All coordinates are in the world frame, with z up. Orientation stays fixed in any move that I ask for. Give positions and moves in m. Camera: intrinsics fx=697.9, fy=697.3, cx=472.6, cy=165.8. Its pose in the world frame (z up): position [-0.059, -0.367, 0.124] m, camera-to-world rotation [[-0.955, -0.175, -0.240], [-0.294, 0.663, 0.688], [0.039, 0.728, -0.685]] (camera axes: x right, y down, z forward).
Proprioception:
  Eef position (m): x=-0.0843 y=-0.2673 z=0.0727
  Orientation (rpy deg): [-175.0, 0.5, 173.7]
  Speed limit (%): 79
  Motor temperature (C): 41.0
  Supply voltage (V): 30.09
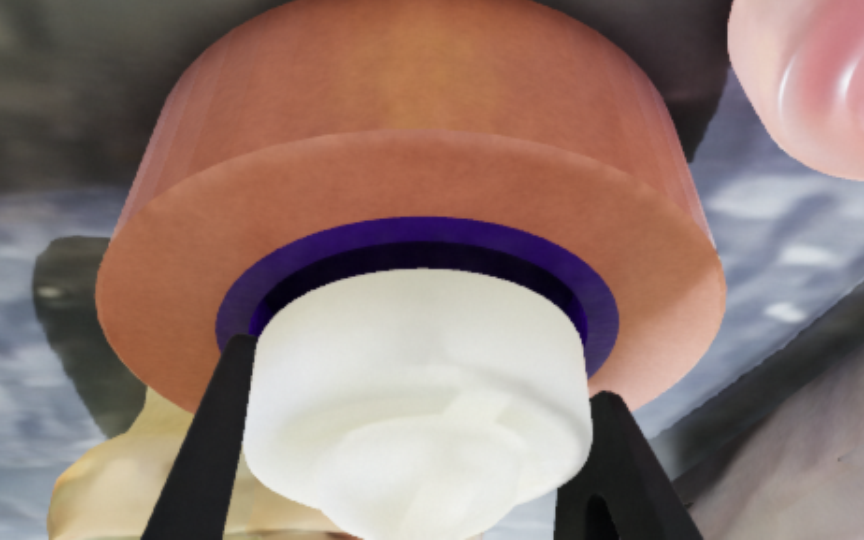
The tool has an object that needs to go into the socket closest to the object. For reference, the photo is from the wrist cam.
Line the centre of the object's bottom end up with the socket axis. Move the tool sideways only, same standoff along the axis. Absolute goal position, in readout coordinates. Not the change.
x=-0.0837 y=-0.2698 z=0.0727
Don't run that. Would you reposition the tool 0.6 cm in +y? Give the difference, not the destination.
x=0.0000 y=0.0060 z=0.0000
